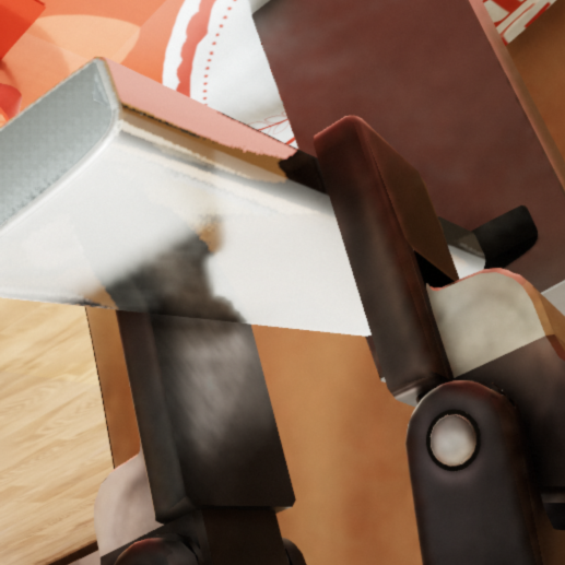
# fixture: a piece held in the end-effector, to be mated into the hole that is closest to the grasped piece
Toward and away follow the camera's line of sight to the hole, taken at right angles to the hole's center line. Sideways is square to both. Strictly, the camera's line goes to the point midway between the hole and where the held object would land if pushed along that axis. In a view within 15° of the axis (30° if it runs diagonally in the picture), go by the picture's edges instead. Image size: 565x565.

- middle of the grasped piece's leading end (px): (416, 287)

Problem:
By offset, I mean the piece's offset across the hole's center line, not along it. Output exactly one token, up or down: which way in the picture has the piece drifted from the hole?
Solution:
down

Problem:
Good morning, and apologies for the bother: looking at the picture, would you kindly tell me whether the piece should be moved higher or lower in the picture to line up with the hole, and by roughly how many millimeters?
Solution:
Higher, by 9.4 mm

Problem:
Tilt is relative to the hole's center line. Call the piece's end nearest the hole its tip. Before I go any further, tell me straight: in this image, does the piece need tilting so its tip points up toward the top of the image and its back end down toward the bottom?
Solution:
No

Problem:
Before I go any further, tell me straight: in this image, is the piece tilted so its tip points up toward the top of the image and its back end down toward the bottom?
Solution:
Yes
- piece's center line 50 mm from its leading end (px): (264, 249)

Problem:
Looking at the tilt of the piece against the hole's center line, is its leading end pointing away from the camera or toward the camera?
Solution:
away
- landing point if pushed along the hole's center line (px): (438, 297)

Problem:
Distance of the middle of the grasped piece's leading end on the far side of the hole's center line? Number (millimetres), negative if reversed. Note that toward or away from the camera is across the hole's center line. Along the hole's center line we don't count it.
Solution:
1.9

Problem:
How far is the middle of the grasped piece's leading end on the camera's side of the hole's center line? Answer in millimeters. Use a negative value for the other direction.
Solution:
-1.9
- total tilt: 6.9°
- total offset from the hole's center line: 9.6 mm
